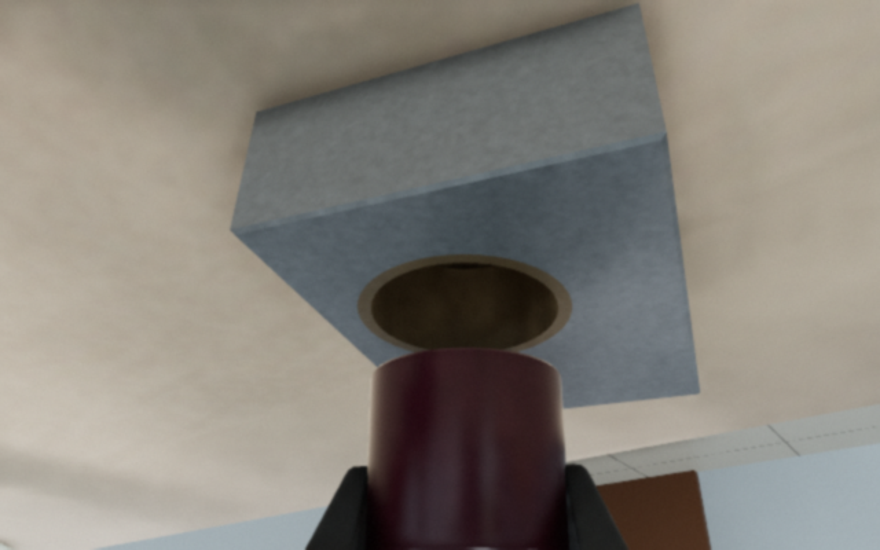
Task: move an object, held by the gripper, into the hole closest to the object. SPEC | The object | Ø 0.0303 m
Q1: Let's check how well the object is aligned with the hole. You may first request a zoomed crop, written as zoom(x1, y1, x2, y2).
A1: zoom(250, 40, 760, 550)
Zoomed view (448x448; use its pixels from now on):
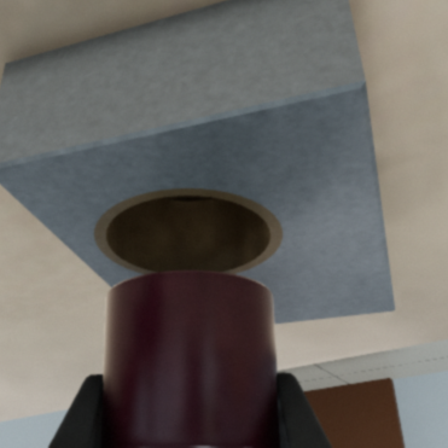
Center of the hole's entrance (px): (187,240)
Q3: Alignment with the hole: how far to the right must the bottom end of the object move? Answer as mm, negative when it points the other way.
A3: 0
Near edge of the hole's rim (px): (187,195)
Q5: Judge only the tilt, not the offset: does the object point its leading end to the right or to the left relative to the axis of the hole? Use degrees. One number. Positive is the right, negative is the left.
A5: -1
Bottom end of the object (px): (188,299)
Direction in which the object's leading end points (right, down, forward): [0.01, -0.89, 0.45]
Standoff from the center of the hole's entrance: 13 mm
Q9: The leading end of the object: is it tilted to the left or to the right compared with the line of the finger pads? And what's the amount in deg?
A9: 0 degrees
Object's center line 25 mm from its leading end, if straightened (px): (188,443)
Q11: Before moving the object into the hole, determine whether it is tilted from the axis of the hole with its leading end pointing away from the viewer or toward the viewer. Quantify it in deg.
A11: Toward, 5 degrees
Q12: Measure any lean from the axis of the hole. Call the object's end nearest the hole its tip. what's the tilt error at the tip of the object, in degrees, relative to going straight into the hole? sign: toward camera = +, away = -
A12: +5°
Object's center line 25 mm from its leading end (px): (190,445)
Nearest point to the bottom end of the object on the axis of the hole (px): (187,300)
